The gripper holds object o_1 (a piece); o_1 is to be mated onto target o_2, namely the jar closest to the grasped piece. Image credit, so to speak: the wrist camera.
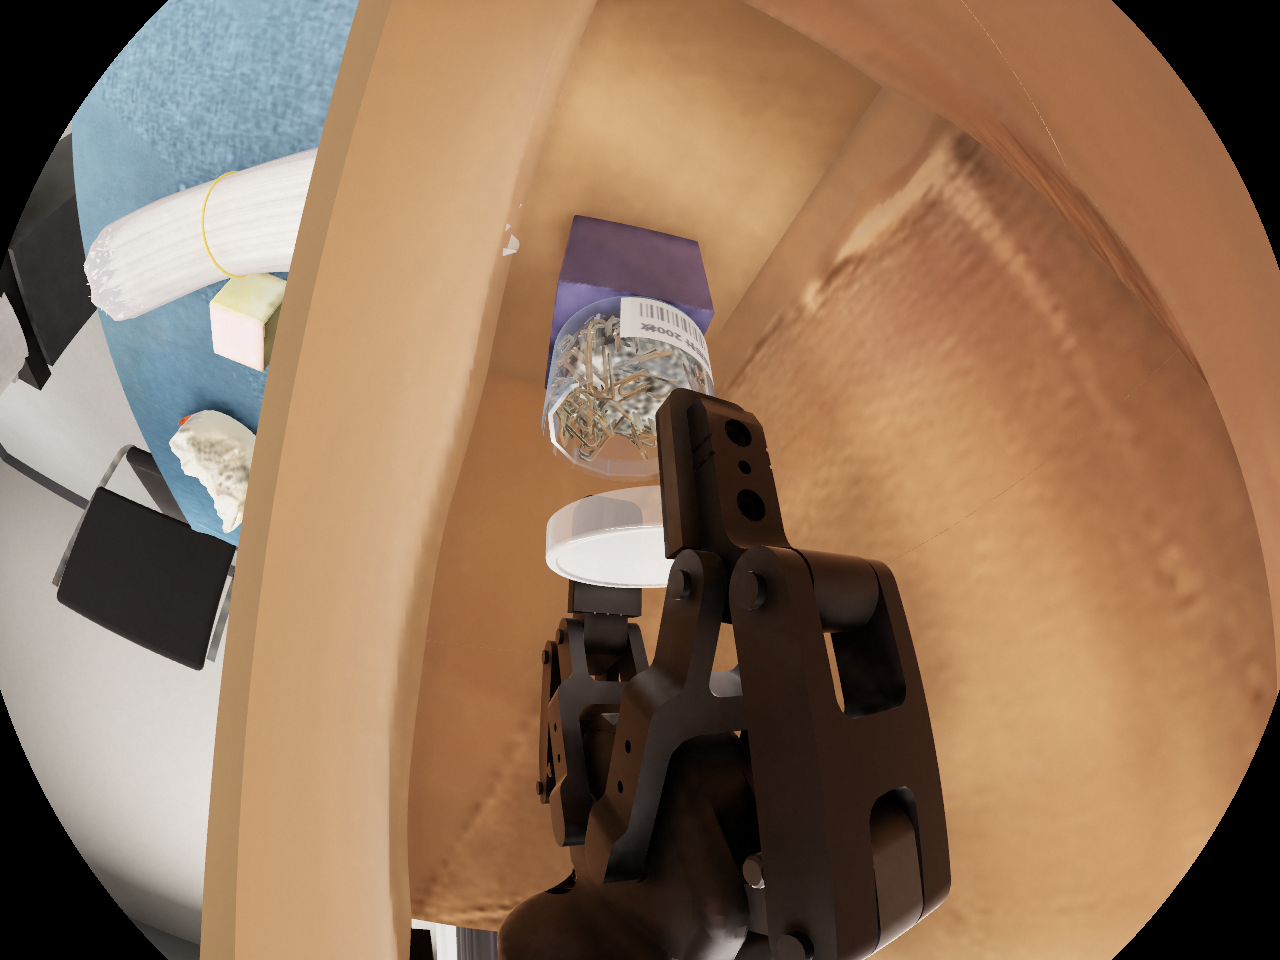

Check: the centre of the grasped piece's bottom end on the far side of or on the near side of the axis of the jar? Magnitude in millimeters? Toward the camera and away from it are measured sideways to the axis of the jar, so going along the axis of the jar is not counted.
0.4 mm to the near side

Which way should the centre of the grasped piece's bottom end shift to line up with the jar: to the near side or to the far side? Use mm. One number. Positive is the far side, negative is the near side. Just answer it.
0.4

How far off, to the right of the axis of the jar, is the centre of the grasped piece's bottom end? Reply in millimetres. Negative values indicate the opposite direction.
6.9

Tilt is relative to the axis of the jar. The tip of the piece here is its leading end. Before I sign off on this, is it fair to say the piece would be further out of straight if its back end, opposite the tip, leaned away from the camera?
Yes

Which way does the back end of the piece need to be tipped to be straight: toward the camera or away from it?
The back end needs to be tipped toward the camera.
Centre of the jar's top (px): (630, 430)
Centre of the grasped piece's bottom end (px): (656, 531)
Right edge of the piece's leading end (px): (762, 526)
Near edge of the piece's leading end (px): (659, 485)
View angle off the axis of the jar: 50.0 deg
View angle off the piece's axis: 70.8 deg
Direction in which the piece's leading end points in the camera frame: [-0.04, -0.90, 0.43]
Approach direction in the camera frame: [-0.01, -0.83, 0.56]
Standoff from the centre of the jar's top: 34.8 mm
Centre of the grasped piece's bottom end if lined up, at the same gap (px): (630, 532)
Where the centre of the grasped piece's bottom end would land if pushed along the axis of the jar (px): (653, 429)
